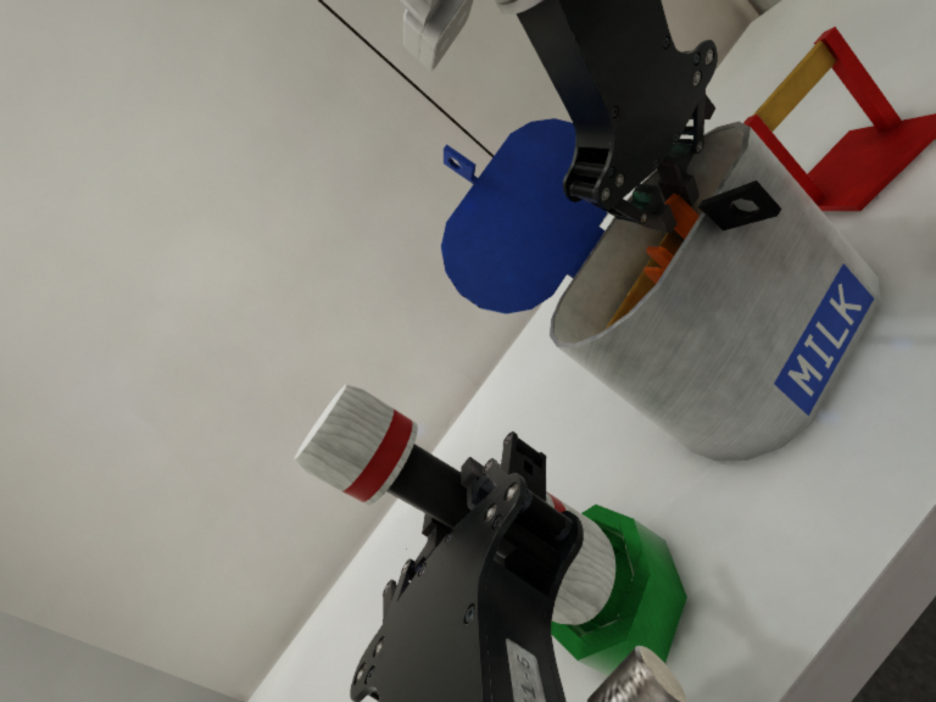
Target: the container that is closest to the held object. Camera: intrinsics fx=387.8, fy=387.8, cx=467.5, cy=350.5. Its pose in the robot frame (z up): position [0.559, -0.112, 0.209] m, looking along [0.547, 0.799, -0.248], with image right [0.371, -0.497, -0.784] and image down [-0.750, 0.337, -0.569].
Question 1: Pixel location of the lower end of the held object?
(578, 571)
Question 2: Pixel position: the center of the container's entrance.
(587, 572)
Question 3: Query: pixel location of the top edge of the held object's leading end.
(595, 527)
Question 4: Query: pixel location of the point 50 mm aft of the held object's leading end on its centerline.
(507, 529)
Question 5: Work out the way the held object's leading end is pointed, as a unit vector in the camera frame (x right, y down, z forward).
[0.78, 0.57, 0.27]
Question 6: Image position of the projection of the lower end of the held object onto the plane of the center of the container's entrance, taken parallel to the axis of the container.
(600, 584)
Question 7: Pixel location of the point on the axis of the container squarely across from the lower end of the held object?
(566, 560)
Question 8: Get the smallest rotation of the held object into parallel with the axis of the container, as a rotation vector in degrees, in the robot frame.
[-1, 1, 0]
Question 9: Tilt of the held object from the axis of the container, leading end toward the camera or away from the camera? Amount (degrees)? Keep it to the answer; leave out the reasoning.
away, 1.0°
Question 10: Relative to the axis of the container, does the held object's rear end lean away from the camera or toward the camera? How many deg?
toward, 1.0°
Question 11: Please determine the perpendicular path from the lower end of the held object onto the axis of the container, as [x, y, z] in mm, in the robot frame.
[4.8, 10.7, 0.0]
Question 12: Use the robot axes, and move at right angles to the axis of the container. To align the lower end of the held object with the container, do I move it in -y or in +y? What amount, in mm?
+y, 11 mm
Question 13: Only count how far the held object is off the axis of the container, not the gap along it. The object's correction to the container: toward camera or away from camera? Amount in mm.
Away from camera, 12 mm.
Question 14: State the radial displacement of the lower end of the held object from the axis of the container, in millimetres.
12 mm
